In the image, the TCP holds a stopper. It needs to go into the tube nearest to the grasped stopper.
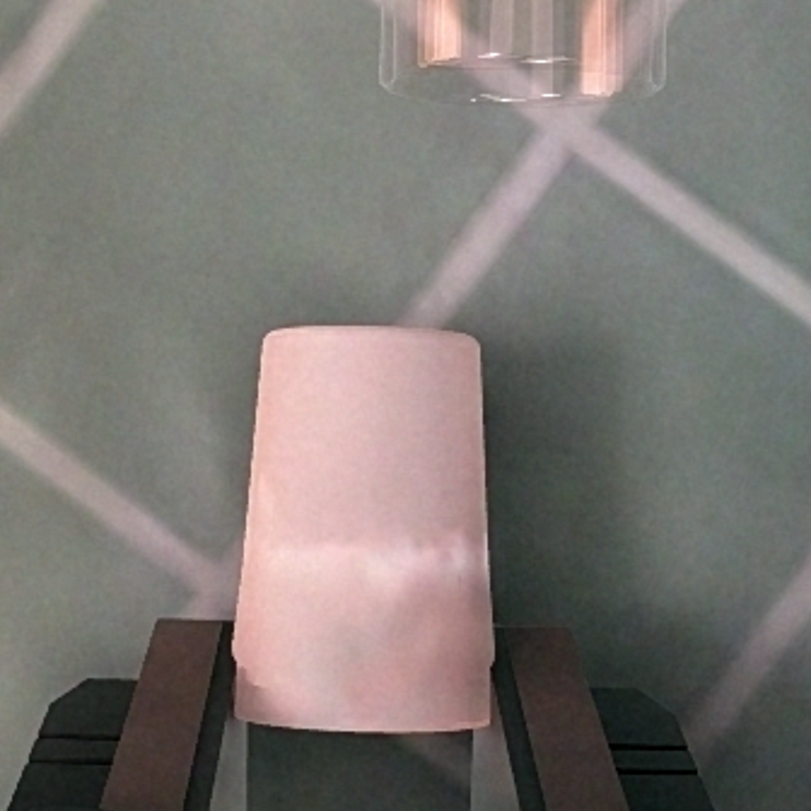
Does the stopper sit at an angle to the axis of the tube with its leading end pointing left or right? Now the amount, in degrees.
0°

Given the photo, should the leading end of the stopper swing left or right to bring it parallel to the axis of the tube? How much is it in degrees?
0°

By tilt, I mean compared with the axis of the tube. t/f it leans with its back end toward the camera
true

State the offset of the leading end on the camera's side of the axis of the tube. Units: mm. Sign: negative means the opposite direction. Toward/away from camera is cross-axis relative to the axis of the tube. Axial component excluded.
-6.6

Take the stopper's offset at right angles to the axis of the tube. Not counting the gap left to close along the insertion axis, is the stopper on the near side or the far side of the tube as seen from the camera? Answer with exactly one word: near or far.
far
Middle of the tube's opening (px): (521,87)
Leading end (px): (371,334)
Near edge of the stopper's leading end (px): (368,324)
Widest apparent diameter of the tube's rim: 261 px
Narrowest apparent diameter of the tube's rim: 37 px
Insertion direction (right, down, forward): [0.02, -1.00, -0.02]
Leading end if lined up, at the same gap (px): (515,335)
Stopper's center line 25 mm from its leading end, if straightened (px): (364,674)
